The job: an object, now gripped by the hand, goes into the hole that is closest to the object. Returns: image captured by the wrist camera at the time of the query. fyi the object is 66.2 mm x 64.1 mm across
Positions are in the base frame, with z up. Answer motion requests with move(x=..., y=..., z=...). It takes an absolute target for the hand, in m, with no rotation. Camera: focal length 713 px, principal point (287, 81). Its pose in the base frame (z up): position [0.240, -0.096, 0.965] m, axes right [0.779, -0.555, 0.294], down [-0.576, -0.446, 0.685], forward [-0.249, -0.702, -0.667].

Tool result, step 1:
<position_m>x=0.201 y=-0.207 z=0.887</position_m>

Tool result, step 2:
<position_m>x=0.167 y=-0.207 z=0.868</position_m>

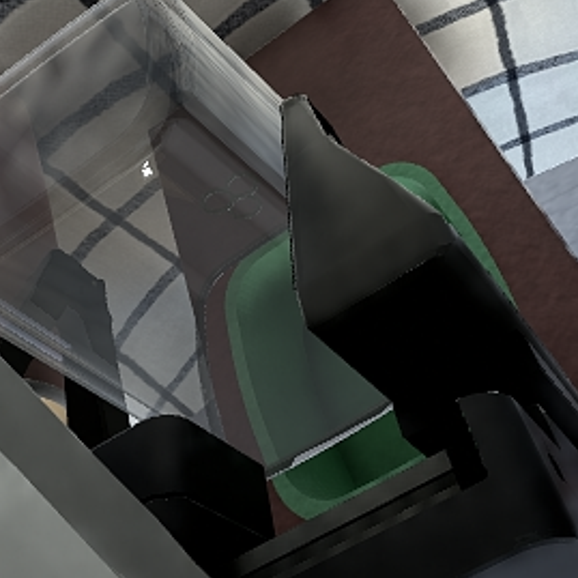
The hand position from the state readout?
x=0.167 y=-0.207 z=0.868
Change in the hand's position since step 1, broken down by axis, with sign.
x=-0.034 y=0.000 z=-0.019
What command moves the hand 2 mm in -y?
move(x=0.167, y=-0.209, z=0.868)
